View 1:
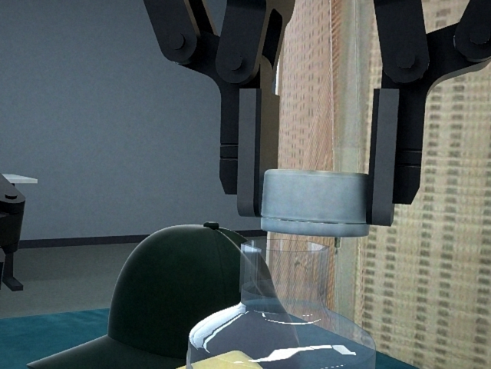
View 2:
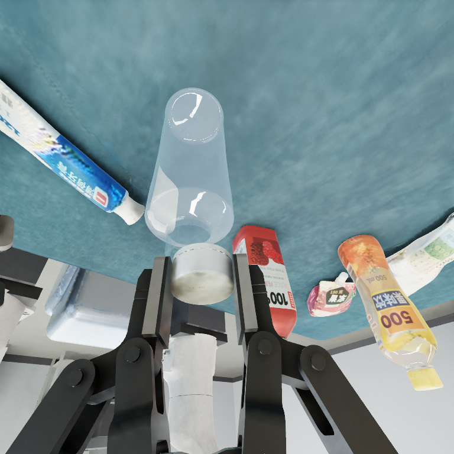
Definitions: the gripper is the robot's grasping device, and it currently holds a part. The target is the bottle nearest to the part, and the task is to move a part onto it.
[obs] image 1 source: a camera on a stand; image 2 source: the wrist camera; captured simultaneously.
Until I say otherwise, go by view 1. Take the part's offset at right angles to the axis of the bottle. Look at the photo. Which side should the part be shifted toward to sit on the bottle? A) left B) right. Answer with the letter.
A
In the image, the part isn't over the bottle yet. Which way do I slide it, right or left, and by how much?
Left, 8.1 mm
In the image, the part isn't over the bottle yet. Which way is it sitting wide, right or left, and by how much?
Right, 8.1 mm
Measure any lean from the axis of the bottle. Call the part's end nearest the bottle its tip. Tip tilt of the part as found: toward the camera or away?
As found, the tip is tilted 3° toward the camera.
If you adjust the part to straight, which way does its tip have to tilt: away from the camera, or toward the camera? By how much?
Away from the camera, 3 degrees
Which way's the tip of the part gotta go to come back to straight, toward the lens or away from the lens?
Away
